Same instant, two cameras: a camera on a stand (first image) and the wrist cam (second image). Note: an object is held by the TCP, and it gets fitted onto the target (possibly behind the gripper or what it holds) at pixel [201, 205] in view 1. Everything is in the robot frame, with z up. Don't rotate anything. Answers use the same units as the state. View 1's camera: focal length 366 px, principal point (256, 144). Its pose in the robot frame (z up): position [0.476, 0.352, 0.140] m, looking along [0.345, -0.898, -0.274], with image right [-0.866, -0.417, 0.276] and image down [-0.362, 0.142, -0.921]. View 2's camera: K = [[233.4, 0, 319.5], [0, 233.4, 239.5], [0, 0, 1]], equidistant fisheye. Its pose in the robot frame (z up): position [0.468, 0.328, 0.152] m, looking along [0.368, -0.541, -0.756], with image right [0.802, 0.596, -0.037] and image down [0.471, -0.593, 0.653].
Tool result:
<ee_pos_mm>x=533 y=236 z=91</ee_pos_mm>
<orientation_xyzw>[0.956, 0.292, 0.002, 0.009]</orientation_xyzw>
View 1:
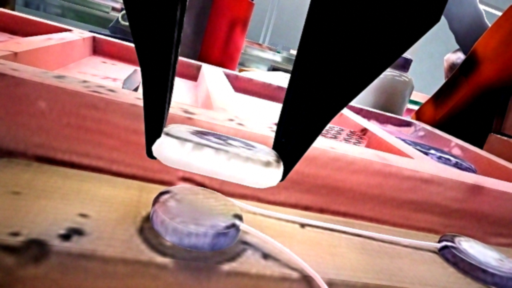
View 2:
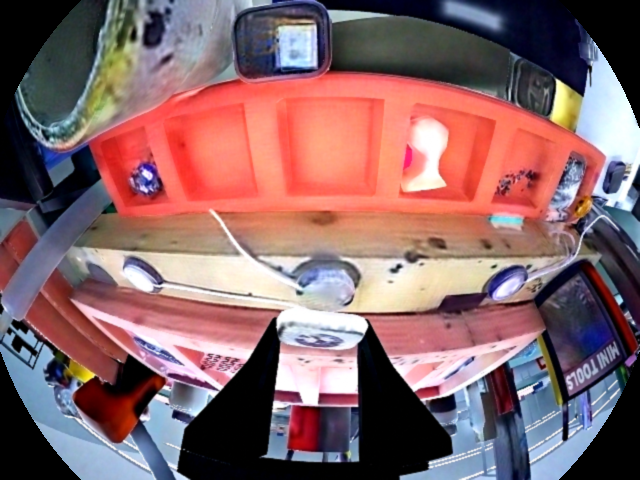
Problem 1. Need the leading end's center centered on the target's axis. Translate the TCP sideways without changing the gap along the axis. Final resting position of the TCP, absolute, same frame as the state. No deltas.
x=535 y=237 z=91
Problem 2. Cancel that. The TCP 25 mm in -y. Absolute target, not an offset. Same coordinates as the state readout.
x=533 y=211 z=91
